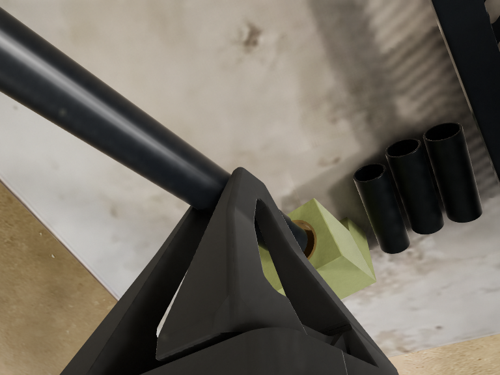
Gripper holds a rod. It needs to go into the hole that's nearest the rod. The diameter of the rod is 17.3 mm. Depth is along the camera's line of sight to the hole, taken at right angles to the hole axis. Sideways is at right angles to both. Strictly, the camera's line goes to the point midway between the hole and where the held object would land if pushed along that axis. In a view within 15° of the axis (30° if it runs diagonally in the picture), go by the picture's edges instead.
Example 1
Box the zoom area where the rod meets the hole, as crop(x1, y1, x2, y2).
crop(210, 130, 430, 350)
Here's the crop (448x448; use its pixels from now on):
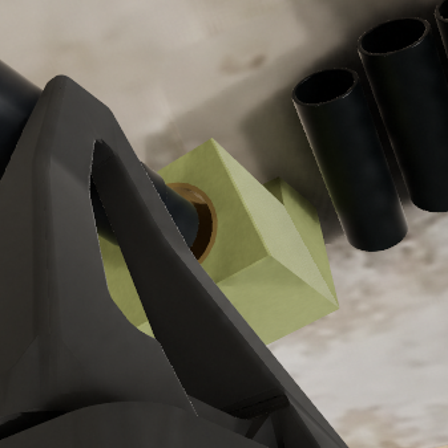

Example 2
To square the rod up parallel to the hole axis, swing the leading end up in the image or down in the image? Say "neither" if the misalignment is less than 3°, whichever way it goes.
neither

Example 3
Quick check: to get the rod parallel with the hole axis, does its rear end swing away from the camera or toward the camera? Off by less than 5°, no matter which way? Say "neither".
Toward

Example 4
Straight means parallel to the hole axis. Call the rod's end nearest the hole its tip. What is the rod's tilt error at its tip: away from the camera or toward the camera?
The tip is off by 12° toward the camera.

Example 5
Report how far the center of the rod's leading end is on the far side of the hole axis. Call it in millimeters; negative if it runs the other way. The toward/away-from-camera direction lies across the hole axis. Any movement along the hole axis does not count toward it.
-4

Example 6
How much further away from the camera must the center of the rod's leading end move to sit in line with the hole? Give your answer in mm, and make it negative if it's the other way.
+4

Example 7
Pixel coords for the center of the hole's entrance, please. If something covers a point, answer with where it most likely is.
(170, 229)

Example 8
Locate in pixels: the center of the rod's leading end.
(169, 231)

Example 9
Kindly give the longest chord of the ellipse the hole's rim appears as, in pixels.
90

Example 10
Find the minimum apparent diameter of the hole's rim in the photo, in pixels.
77

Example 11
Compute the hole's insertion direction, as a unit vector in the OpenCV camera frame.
[0.54, 0.41, 0.73]

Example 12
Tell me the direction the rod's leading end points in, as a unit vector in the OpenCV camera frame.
[0.66, 0.48, 0.57]

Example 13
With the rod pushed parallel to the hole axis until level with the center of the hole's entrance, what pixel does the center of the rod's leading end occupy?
(183, 240)
